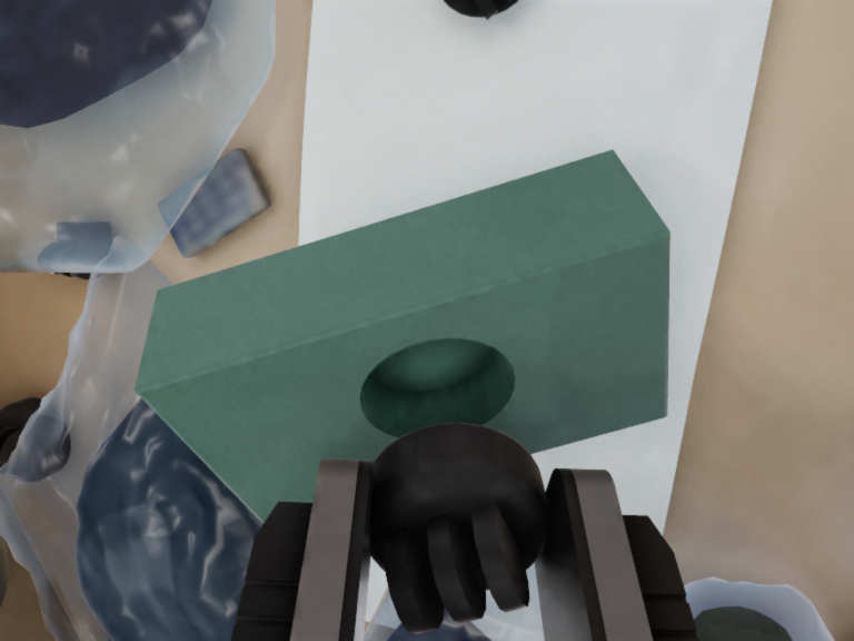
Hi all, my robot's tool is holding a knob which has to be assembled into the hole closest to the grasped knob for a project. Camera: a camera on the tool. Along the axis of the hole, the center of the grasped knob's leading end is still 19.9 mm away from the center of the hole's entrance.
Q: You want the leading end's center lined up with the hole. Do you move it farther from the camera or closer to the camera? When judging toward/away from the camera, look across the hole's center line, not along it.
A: farther
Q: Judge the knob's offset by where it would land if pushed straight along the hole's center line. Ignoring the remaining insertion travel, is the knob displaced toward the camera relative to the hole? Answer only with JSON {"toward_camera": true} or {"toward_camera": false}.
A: {"toward_camera": true}
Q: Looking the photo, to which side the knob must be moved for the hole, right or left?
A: Right
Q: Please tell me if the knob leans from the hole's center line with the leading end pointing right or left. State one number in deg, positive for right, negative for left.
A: 6
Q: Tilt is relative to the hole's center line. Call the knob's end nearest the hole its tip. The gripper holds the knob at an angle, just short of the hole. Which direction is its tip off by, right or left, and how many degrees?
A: Right, 6 degrees
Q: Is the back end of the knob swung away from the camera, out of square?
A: No
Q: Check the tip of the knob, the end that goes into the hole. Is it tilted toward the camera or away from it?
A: Away from it
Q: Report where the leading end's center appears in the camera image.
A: [453, 488]
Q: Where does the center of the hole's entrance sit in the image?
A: [438, 393]
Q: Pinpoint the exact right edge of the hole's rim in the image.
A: [515, 378]
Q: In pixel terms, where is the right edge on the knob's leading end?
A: [542, 477]
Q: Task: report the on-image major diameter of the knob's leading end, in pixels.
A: 176
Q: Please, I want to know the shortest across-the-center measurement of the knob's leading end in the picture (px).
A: 127
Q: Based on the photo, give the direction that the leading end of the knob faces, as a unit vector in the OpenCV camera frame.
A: [0.00, -0.52, 0.86]
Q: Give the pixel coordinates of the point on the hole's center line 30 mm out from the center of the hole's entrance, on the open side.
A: [471, 554]
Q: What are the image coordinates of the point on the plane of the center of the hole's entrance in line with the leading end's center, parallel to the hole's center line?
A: [433, 388]
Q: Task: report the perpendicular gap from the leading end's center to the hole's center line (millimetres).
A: 1.7
